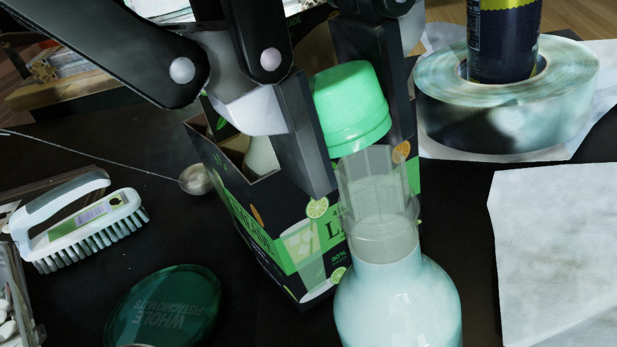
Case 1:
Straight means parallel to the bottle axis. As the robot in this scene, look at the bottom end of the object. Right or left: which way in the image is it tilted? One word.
right
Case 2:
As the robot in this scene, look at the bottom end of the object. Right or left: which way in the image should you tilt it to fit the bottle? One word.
left
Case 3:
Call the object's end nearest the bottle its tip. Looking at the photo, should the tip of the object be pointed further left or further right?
It should be pointed further left.
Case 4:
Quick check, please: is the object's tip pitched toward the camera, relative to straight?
Yes
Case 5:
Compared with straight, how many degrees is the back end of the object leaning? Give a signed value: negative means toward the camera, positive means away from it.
+10°
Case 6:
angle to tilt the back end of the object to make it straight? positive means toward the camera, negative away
+10°
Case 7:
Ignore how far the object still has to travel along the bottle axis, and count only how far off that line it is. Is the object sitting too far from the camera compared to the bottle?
Yes
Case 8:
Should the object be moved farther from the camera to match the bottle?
No
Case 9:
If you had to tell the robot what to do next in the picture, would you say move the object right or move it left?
I'd say move it right.
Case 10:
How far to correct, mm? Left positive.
-4 mm
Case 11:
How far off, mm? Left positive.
4 mm
